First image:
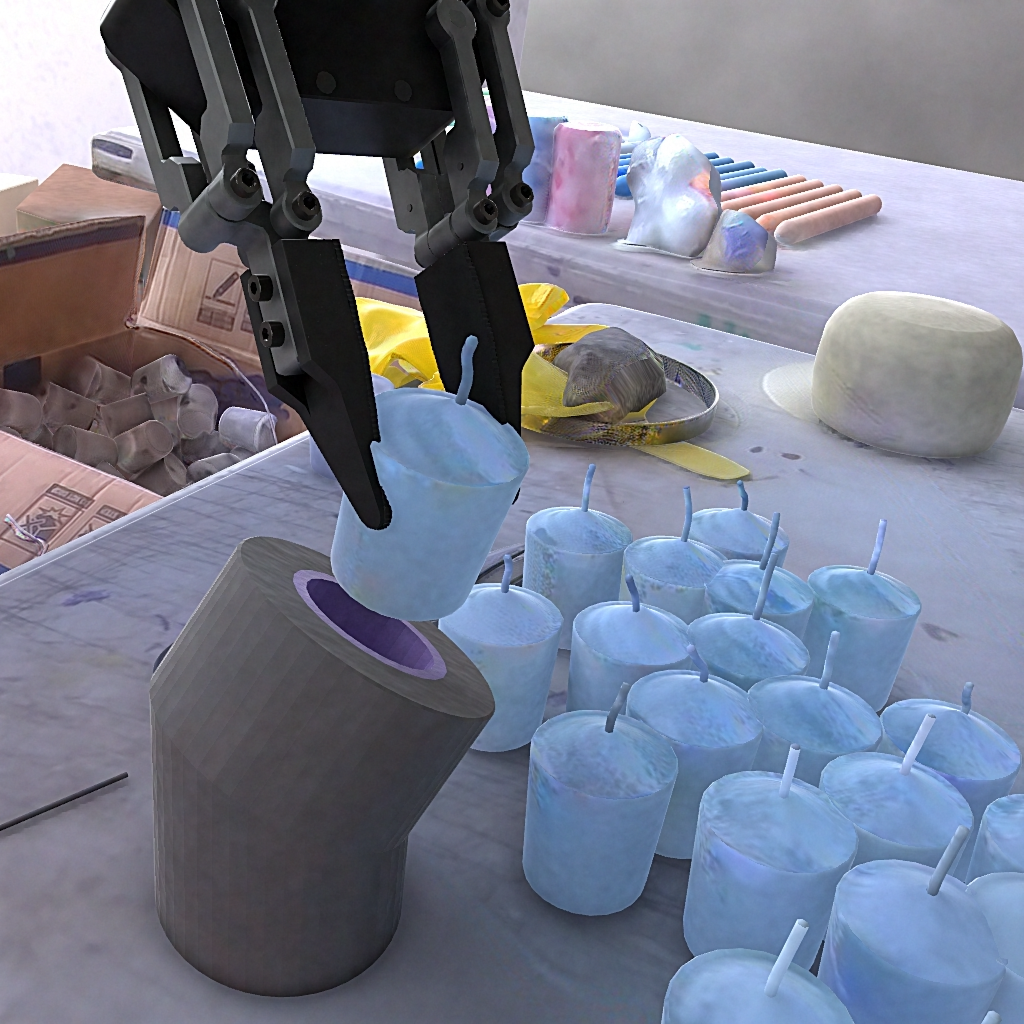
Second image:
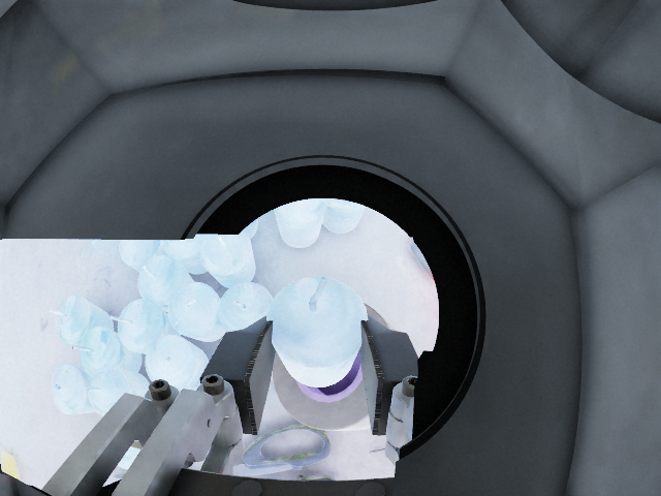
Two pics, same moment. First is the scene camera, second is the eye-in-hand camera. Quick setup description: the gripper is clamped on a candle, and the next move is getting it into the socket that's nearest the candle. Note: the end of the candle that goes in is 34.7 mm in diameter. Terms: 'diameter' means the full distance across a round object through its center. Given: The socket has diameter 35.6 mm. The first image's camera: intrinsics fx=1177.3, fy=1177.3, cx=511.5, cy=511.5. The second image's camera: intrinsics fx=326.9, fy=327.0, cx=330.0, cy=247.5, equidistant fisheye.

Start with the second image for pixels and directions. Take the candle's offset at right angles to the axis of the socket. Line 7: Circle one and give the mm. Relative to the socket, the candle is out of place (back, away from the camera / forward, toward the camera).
Forward, toward the camera, 1.3 mm

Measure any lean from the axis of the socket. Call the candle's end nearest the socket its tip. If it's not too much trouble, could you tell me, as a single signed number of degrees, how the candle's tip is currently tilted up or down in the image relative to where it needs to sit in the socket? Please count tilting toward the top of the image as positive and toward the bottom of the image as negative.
-18°

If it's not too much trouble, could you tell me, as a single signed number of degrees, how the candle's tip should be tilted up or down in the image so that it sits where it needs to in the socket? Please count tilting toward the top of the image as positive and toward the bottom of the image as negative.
+18°

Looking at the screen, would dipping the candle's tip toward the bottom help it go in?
No

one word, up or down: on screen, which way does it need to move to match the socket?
down

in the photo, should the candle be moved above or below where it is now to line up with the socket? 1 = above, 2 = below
2

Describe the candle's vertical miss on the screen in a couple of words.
Too far up

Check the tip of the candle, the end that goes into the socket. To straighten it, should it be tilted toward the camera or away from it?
Toward the camera

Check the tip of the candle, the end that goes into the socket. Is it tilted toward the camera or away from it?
Away from it

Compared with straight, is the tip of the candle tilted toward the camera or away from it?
The tip is tilted 23° away from the camera.
